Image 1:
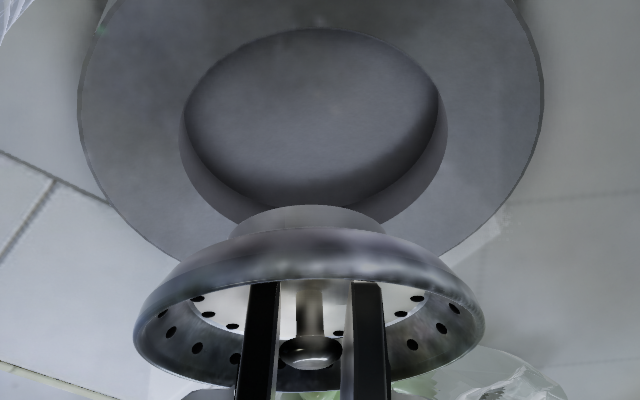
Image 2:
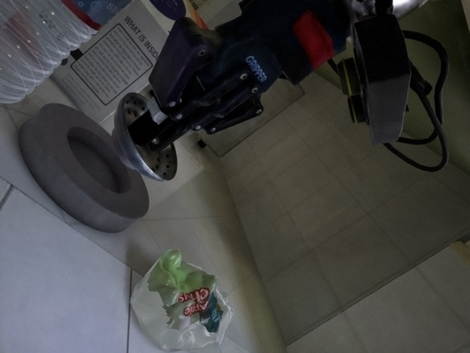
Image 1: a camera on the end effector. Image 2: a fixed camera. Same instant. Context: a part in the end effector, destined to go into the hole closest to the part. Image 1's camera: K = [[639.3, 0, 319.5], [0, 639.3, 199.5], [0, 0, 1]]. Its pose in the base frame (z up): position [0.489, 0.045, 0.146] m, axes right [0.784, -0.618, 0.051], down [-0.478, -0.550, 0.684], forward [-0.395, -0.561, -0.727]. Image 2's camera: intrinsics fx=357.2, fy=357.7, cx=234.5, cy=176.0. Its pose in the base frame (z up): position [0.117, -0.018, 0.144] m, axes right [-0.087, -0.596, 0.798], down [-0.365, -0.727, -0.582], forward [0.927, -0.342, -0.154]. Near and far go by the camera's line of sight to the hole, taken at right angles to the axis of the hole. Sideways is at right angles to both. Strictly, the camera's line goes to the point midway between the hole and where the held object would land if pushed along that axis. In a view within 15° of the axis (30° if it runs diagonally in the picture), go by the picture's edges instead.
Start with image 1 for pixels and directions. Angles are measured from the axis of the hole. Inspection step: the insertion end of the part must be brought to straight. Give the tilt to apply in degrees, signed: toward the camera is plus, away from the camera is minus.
-16°
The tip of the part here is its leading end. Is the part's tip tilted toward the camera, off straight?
Yes.
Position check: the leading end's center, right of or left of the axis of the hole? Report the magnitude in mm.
3.3 mm left
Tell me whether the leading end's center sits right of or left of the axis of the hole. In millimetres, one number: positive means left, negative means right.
3.3
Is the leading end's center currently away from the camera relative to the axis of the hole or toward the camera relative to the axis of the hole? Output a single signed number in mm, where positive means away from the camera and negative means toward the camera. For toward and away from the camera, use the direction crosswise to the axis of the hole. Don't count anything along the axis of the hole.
8.3
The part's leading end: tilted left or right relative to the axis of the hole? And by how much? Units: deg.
1° right
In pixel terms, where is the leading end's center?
(307, 244)
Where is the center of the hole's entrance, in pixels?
(314, 149)
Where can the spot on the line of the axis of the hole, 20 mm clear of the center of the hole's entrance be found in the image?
(317, 199)
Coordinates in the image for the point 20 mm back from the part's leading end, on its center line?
(309, 320)
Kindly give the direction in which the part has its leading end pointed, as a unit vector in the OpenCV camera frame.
[-0.04, -0.85, 0.52]
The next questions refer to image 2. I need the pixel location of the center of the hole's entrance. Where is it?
(101, 159)
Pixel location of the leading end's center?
(126, 147)
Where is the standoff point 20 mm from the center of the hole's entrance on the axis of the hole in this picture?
(118, 146)
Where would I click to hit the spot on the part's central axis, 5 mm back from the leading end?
(131, 145)
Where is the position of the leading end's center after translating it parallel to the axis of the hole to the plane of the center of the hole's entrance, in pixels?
(103, 166)
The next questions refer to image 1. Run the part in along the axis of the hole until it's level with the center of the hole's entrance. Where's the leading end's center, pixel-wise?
(303, 172)
